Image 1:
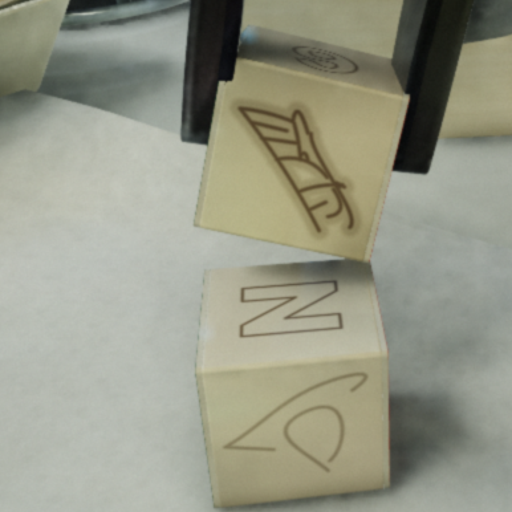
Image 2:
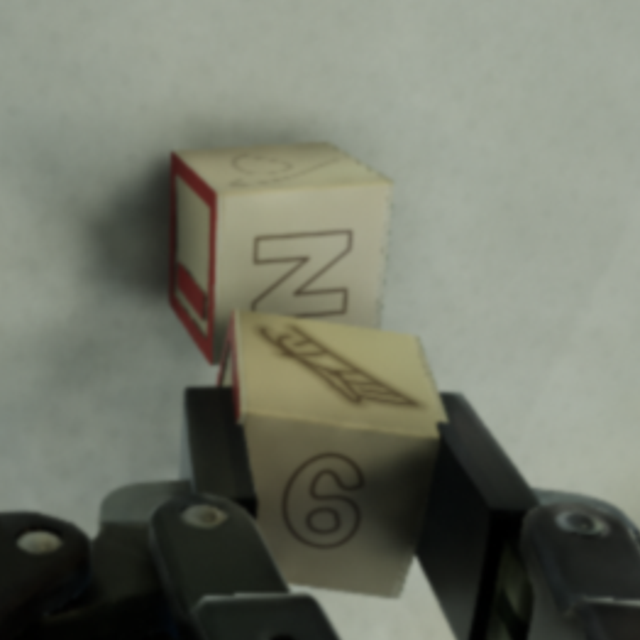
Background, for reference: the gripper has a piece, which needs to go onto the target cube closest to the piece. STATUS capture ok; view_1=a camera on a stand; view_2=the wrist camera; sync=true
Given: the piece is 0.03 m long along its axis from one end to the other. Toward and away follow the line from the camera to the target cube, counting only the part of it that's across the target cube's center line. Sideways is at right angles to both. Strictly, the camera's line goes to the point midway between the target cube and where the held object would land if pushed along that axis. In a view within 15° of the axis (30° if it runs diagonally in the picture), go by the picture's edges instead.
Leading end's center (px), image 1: [290, 215]
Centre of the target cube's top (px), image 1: [290, 307]
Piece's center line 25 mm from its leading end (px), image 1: [318, 83]
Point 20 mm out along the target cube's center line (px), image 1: [282, 202]
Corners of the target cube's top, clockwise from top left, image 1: [204, 267], [369, 255], [389, 353], [194, 371]
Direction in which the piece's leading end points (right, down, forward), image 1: [-0.25, 0.91, 0.33]
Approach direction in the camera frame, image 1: [-0.02, 0.88, 0.48]
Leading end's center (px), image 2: [304, 398]
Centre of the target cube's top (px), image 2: [301, 276]
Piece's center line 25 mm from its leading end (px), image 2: [319, 491]
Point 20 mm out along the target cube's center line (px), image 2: [348, 321]
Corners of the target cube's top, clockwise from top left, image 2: [216, 192], [395, 181], [378, 352], [211, 367]
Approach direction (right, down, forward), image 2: [-0.20, -0.42, 0.89]
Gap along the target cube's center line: 8 mm
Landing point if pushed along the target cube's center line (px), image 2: [289, 379]
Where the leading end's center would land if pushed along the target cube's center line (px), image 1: [293, 250]

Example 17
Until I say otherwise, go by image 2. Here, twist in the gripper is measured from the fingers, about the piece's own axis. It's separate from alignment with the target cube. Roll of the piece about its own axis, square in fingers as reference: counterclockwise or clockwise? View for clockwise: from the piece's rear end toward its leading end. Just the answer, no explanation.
Clockwise

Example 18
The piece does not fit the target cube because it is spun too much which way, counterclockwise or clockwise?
clockwise

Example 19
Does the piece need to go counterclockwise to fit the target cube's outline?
Yes

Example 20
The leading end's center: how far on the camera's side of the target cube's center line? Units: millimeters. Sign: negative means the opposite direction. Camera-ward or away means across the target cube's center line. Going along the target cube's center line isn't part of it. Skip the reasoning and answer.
-13

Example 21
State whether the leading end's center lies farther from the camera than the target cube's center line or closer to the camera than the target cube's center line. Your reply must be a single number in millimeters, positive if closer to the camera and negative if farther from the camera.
-13

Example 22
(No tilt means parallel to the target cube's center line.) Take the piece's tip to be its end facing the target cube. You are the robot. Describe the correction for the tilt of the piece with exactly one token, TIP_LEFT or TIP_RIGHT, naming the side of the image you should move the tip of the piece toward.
TIP_LEFT

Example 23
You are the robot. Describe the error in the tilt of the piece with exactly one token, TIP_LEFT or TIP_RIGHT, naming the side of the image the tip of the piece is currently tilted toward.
TIP_RIGHT

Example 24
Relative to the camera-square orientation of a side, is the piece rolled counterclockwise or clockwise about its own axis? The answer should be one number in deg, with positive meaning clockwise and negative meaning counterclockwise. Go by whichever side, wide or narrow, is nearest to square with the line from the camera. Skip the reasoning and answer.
20

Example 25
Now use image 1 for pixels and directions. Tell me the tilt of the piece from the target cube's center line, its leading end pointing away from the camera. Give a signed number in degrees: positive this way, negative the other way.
-6

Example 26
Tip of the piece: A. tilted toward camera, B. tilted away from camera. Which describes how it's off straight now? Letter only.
A
